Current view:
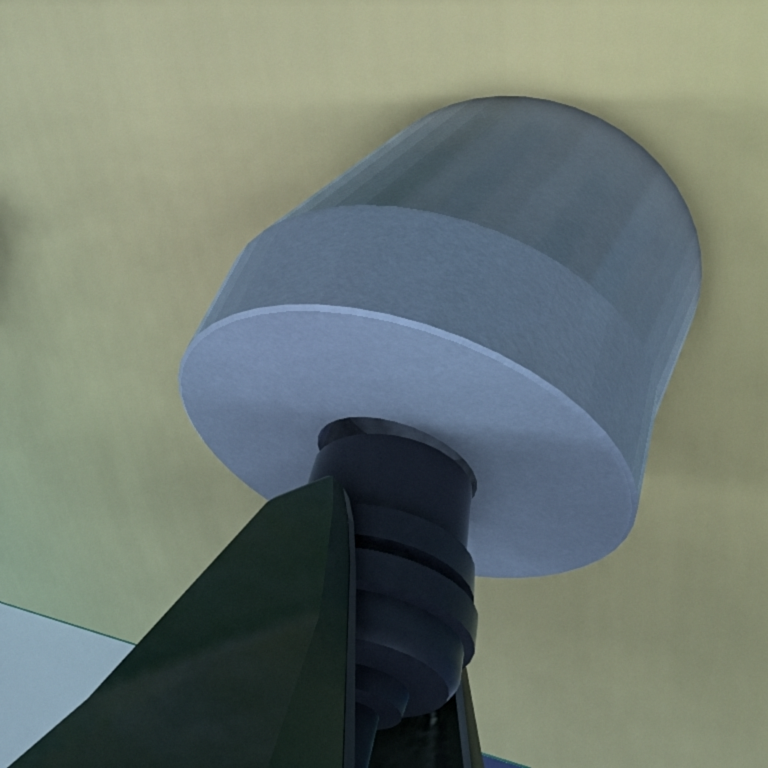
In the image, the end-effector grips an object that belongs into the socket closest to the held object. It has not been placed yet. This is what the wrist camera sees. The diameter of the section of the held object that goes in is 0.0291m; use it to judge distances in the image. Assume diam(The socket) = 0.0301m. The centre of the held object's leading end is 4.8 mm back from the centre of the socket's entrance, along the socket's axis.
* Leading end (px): (391, 483)
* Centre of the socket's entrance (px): (396, 466)
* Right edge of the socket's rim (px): (475, 495)
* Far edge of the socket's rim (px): (383, 500)
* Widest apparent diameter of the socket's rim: 167 px
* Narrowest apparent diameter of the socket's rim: 78 px
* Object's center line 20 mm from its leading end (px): (371, 585)
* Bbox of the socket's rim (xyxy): [317, 416, 477, 510]
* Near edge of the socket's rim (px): (410, 426)
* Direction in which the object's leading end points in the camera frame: [0.17, -0.76, 0.63]
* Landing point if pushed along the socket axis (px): (399, 460)
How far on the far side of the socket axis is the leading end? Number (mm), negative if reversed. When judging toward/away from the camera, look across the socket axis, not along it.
-2.5
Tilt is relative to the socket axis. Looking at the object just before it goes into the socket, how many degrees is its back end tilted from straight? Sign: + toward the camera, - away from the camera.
+7°
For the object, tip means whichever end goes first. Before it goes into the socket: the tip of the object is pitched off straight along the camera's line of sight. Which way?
Away from the lens
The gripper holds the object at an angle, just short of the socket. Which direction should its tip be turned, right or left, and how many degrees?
Right, 7 degrees
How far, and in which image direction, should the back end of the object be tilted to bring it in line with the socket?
7° to the left
